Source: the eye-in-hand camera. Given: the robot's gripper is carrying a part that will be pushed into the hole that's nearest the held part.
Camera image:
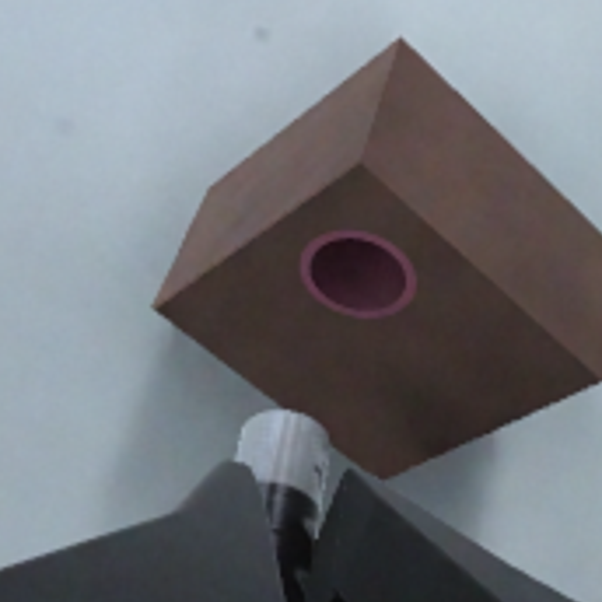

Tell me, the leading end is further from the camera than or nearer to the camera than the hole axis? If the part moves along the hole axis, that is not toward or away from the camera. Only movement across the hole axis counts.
further
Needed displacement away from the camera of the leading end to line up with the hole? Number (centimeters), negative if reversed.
-0.6
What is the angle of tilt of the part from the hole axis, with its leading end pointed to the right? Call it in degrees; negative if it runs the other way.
-6
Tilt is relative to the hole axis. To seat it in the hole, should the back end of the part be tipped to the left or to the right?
left
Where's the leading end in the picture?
(287, 431)
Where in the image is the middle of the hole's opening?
(357, 275)
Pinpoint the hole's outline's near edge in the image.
(368, 241)
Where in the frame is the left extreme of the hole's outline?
(310, 261)
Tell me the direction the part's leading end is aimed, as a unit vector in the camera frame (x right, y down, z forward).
[0.11, -0.69, 0.72]
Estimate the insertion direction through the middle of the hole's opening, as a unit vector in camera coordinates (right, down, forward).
[0.21, -0.66, 0.72]
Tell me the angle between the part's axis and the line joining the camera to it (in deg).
53 deg
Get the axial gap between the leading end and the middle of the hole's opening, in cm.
2.1 cm
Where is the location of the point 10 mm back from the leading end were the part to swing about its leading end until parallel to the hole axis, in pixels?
(265, 502)
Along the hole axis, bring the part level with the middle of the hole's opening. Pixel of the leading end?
(327, 302)
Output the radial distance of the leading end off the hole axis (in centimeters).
0.7 cm
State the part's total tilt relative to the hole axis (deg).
6 deg
